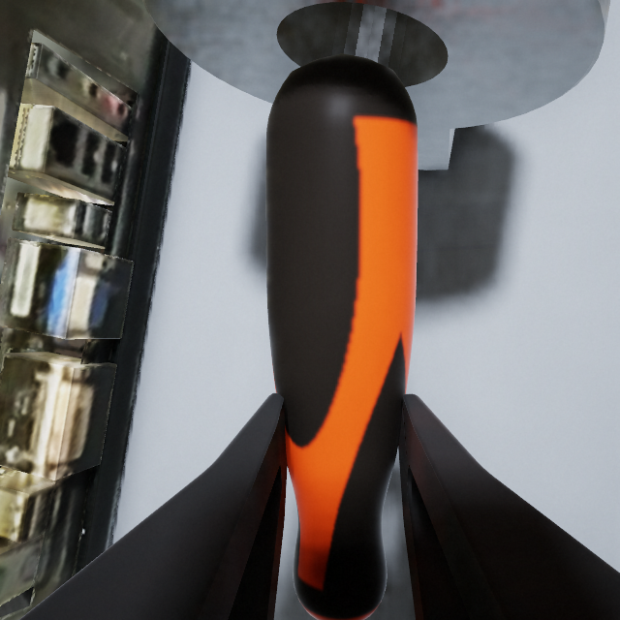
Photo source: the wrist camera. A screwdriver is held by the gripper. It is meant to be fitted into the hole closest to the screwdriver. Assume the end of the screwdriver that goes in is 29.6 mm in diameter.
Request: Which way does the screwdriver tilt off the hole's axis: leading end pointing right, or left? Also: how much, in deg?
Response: 10° left

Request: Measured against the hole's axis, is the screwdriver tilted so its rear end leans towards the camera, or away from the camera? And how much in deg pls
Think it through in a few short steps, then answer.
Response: If it were straight, the screwdriver would be seen about 65° from end-on
It's seen about 75° from end-on
Its rear end leans 75 - 65 = 10° away from the camera, so its leading end points towards the camera
=> 10° away

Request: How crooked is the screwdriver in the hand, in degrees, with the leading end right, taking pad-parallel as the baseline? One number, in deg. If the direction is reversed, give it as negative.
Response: 0

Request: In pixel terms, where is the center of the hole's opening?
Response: [361, 51]

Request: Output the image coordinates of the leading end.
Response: [341, 53]

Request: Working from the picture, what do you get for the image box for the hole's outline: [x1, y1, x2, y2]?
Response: [276, 2, 447, 88]

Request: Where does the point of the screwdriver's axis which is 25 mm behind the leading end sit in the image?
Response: [341, 187]

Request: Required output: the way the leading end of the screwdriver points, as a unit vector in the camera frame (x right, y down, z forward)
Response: [-0.01, -0.99, -0.17]

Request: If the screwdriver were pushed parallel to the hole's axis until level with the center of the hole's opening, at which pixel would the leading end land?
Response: [342, 48]

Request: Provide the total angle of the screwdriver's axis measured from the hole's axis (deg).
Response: 14
